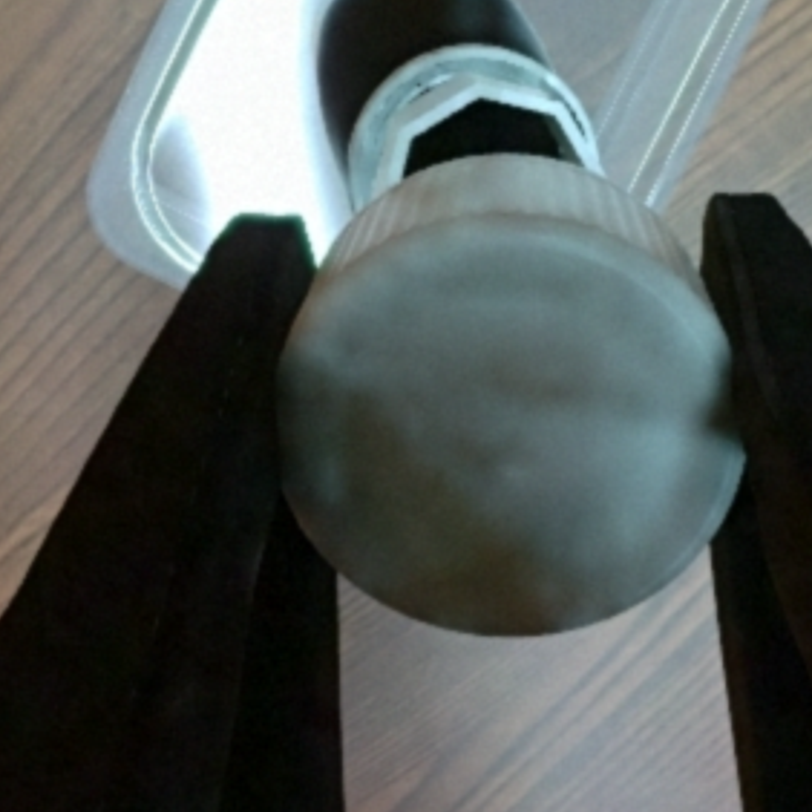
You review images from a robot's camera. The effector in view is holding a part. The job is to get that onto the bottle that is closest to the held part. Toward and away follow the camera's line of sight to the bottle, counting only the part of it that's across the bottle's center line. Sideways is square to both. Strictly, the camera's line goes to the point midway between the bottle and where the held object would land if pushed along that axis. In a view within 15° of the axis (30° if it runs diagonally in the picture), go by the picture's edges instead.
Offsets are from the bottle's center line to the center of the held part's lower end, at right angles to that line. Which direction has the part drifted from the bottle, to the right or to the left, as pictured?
It has drifted to the left.
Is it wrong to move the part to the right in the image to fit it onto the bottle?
No
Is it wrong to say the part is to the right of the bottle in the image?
Yes
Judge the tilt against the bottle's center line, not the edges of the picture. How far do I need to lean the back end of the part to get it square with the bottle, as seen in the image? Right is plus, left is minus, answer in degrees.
9°
